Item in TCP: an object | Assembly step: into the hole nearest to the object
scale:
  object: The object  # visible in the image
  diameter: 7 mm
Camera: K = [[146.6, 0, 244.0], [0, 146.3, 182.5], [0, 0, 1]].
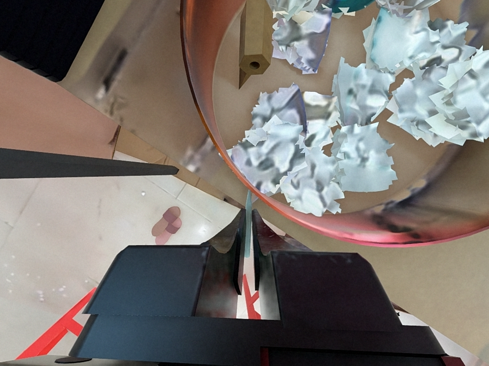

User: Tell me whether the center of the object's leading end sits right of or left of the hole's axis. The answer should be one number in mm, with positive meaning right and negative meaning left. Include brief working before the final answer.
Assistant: Leading end at (249, 189), hole at (254, 65)
Gap along the axis ≈ 109.1 mm
Pushed straight in, it lands at (254, 67)
Its miss has a component of 0.3 px right
Scale that way ≈ 1.14 px/mm
Offset = 0.3 / 1.14 = 0.3 mm
Answer: 0.3

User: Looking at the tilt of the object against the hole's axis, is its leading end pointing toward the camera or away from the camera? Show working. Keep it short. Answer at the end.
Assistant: If it were straight, the object would be seen about 96° from end-on
It's seen about 111° from end-on
Its back end leans 111 - 96 = 15° away from the camera, so its leading end points toward the camera
Answer: Toward

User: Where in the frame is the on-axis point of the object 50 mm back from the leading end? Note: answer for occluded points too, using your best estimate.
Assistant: (247, 234)

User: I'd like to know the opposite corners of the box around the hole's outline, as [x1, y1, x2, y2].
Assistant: [249, 61, 259, 69]

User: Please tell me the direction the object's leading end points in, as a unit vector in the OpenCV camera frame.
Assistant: [0.03, -0.95, -0.32]

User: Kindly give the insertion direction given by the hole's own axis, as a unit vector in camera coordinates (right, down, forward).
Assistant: [0.04, -1.00, -0.07]

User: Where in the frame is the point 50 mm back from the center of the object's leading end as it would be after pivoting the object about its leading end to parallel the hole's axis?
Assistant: (247, 241)

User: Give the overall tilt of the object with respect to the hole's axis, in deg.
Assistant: 15 degrees
